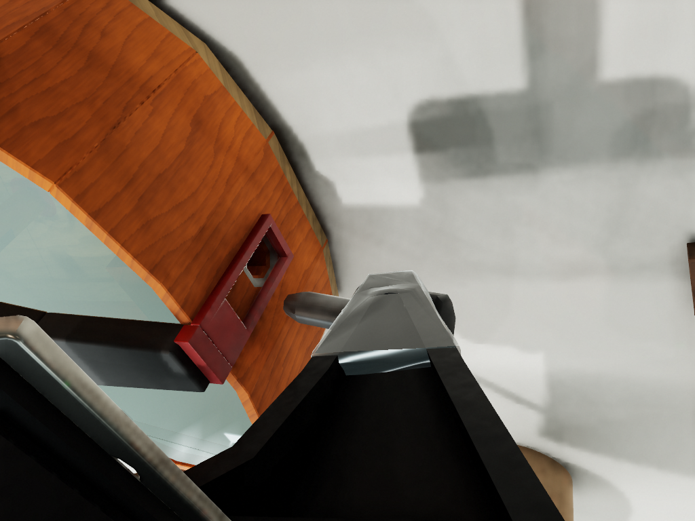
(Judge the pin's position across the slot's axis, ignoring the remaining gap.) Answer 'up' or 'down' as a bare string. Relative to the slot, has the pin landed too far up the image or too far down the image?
down

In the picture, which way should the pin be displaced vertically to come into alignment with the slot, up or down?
Up

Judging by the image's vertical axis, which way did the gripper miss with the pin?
Down

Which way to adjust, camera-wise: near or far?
Near.

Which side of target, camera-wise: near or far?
Far.

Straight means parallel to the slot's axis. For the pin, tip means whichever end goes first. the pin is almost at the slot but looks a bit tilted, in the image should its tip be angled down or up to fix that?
its tip should be angled down.

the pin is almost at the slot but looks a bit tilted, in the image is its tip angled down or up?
its tip is angled up.

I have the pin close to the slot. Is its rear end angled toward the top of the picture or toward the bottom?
Bottom
